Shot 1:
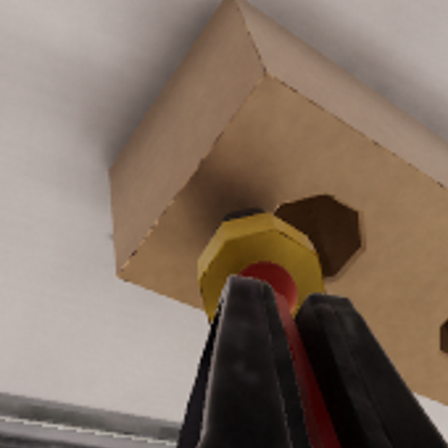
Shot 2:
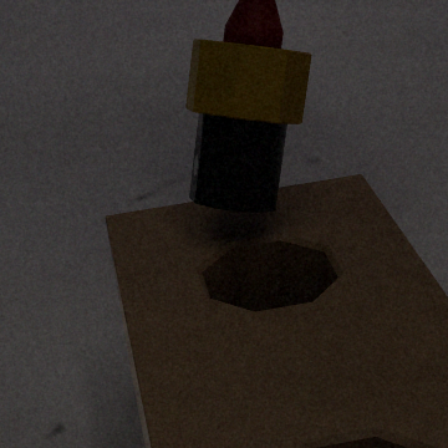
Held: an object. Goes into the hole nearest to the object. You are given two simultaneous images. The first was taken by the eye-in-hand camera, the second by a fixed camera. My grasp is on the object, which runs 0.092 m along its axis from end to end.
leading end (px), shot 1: [250, 246]
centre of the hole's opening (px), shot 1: [310, 244]
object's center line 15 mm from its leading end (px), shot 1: [256, 266]
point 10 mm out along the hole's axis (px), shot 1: [321, 271]
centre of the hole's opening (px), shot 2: [268, 270]
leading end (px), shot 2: [231, 205]
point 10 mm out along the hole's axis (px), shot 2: [265, 223]
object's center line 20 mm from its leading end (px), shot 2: [245, 100]
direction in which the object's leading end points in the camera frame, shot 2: [-0.12, 0.95, 0.28]
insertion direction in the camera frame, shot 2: [0.09, 0.81, 0.58]
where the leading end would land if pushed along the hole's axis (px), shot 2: [234, 234]
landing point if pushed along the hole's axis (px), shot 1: [245, 228]

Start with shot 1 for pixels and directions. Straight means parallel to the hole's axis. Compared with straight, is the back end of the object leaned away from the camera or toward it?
Toward the camera

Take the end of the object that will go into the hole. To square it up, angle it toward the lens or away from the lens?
Toward the lens

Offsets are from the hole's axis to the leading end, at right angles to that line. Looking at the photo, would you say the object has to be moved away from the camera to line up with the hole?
Yes

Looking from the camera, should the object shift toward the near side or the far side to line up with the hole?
Far side

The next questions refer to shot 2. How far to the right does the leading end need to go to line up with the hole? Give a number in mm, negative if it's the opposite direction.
6

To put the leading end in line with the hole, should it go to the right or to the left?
right

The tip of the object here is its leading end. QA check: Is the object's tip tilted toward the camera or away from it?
The tip is tilted 19° toward the camera.
